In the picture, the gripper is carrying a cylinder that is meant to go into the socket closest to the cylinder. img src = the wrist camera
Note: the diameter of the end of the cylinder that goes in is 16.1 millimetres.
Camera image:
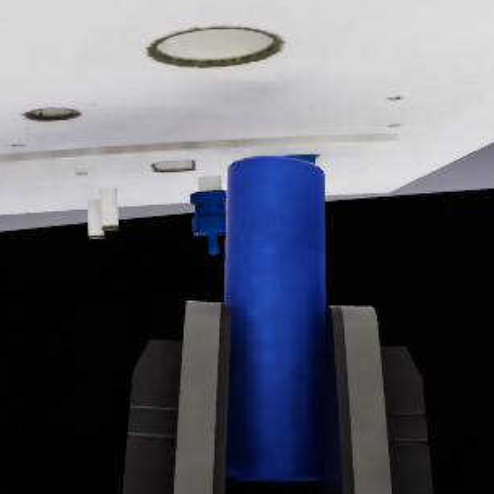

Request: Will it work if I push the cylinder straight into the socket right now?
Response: Not yet. Swing the cylinder's tail end 4° right and 9° away from the camera, pivoting on its leading end. Shift the cylinder 8 mm left and 10 mm towards the camera. Then guide it straight in.
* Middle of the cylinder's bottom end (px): (276, 167)
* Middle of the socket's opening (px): (215, 48)
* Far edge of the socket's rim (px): (218, 64)
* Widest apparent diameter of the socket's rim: 118 px
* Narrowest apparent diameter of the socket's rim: 34 px
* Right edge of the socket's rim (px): (274, 45)
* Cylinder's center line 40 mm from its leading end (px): (273, 419)
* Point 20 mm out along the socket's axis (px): (222, 178)
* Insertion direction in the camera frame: [-0.06, -1.00, 0.02]
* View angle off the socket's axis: 73°
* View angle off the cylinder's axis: 73°
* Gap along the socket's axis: 17 mm
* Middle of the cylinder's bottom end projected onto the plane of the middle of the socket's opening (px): (269, 63)
